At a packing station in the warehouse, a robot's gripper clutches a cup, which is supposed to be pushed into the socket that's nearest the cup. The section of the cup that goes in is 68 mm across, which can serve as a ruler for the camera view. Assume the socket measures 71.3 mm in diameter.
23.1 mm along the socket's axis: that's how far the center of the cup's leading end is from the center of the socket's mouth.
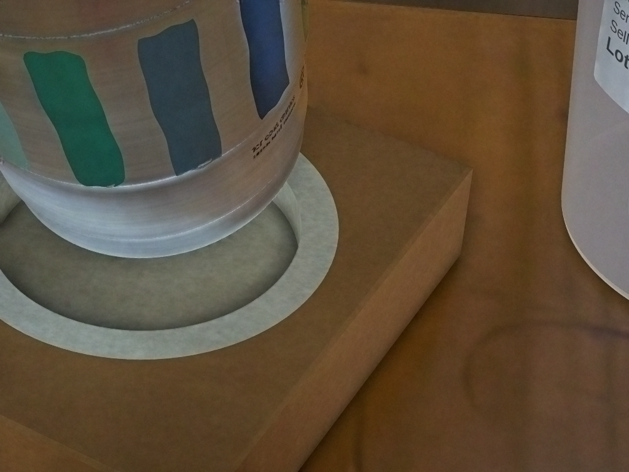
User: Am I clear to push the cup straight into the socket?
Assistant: No. Swing the cup's back end 9.6 deg to the right and 15.1 deg further from the camera, pivoting on its bottom. Move the cup 3 mm to the left and 2 mm nearer to the camera. Then guide it straight in.
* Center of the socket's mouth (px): (145, 220)
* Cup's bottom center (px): (157, 134)
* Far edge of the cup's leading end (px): (149, 21)
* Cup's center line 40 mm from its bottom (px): (123, 19)
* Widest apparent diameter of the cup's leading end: 297 px
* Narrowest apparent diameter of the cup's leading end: 236 px
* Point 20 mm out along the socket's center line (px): (144, 152)
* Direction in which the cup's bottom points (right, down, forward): [0.10, 0.53, 0.84]
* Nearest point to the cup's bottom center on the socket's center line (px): (144, 141)
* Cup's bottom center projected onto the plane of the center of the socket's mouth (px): (158, 213)
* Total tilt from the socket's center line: 17.9 deg
